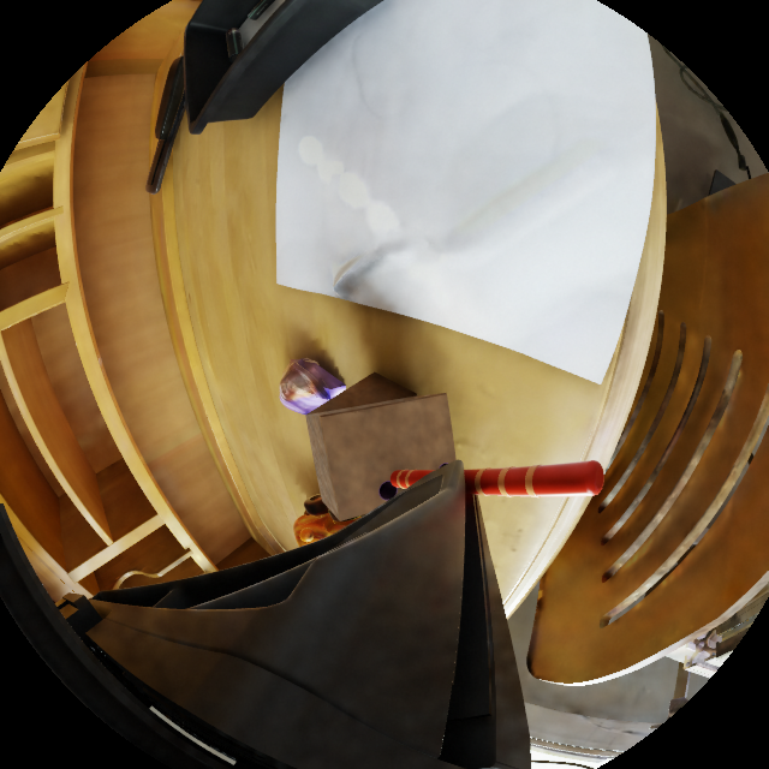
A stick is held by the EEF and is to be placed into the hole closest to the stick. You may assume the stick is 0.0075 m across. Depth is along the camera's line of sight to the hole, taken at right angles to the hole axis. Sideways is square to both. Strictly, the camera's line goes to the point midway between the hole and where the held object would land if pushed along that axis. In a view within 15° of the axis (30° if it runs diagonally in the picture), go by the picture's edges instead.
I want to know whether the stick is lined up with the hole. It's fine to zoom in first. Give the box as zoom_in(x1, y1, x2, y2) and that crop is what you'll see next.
zoom_in(350, 390, 480, 520)
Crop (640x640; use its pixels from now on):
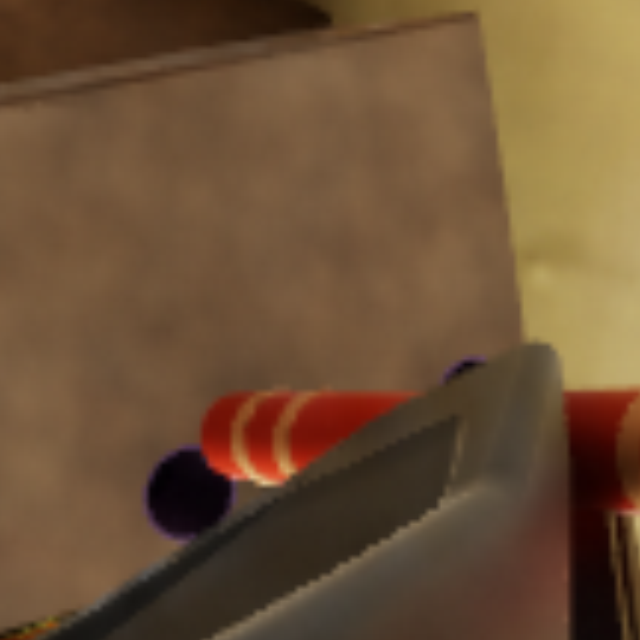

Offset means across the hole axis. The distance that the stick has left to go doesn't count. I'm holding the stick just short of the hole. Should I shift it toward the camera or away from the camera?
I should shift it away from the camera.

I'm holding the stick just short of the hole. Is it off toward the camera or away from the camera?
It's off toward the camera.

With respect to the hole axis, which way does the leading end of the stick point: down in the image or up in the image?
Down

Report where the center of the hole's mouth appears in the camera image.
(190, 493)

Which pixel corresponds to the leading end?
(231, 434)

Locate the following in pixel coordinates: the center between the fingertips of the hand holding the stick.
(498, 454)

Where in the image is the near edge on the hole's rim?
(152, 476)

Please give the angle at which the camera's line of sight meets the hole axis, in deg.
29 degrees

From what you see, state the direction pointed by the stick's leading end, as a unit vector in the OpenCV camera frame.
[-0.43, 0.24, 0.87]

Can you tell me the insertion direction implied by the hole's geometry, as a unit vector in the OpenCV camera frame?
[-0.42, 0.09, 0.90]

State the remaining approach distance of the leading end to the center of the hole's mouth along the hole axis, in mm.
9.7 mm

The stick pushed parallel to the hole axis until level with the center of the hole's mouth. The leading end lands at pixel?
(182, 414)

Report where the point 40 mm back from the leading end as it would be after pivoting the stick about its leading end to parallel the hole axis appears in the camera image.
(531, 550)
